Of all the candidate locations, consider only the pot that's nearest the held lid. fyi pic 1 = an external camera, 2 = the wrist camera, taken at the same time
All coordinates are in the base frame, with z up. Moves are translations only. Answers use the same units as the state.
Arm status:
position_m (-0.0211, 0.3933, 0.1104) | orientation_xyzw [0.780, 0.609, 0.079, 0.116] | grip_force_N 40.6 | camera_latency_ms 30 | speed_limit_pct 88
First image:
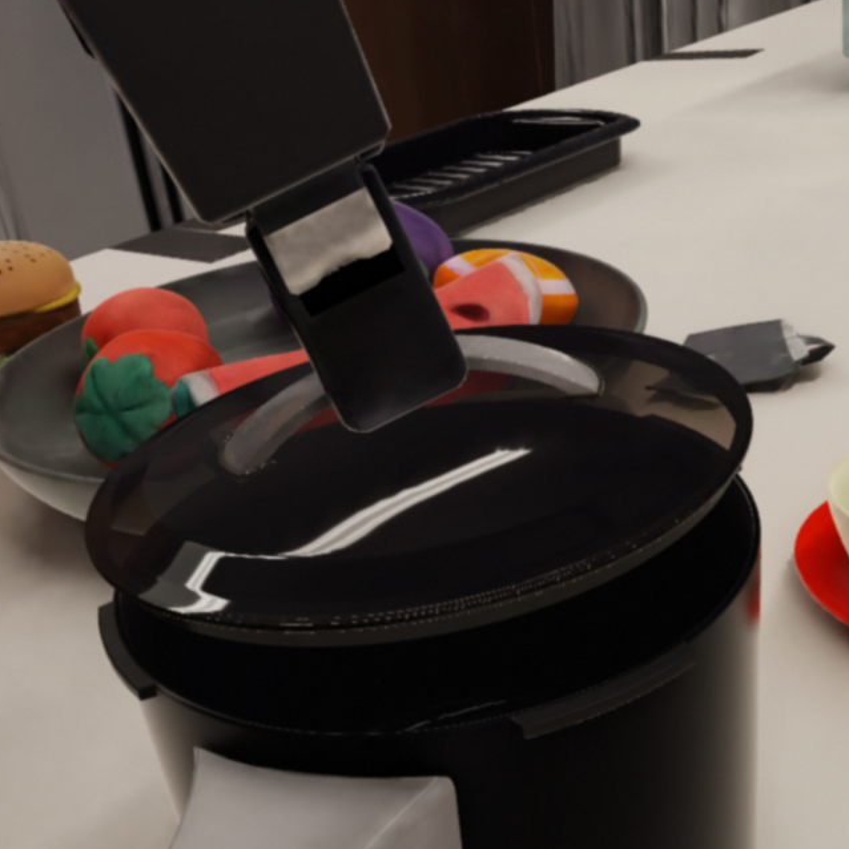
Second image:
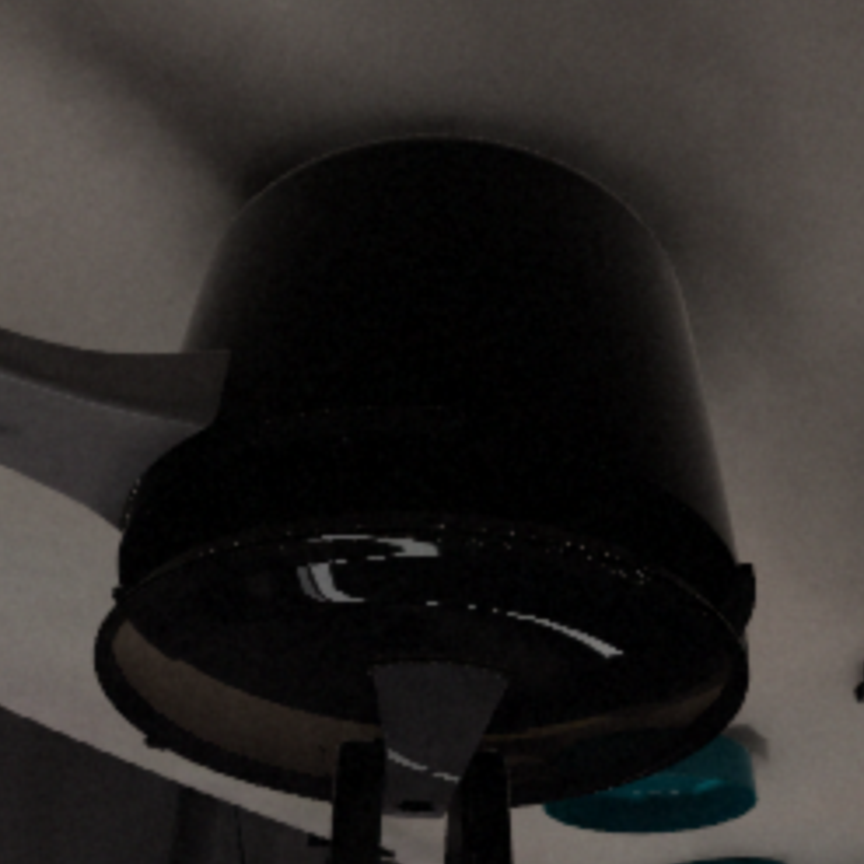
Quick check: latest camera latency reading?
30 ms
